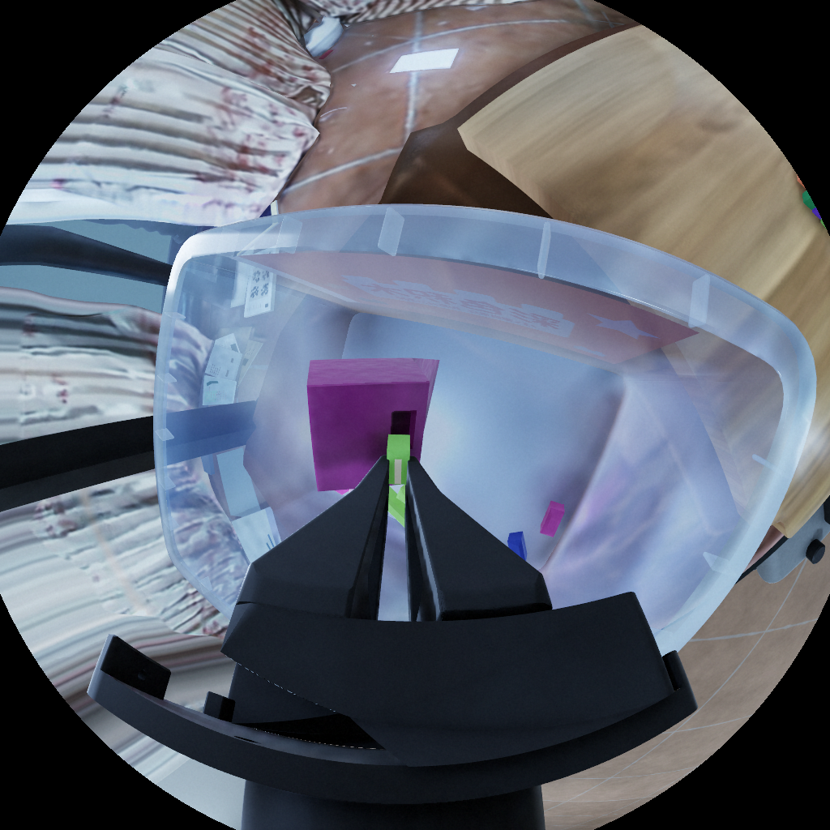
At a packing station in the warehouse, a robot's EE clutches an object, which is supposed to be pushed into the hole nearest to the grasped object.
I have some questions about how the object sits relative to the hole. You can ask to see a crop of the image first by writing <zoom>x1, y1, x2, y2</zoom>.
<zoom>340, 400, 460, 520</zoom>
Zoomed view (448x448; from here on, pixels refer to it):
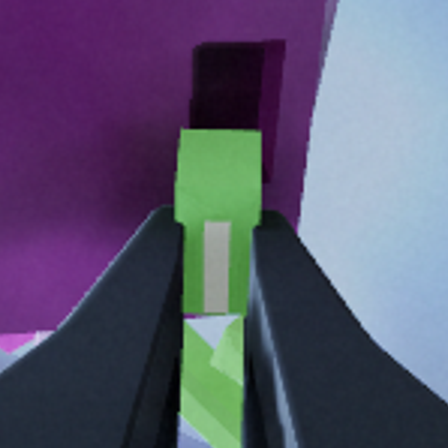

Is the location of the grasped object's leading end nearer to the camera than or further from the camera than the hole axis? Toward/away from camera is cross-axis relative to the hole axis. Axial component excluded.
further

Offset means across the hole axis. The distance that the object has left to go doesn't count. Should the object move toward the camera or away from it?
toward

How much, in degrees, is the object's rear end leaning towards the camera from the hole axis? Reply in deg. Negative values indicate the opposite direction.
4.2

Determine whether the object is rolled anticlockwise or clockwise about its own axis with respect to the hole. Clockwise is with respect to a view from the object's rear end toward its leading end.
anticlockwise

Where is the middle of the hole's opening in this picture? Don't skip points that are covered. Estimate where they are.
(234, 116)

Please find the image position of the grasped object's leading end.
(219, 194)

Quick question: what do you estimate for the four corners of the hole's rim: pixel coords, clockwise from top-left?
(194, 43), (286, 39), (271, 182), (185, 189)

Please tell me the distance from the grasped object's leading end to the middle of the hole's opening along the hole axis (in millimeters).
4.0

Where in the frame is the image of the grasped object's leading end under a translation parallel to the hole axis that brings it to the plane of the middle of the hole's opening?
(211, 172)
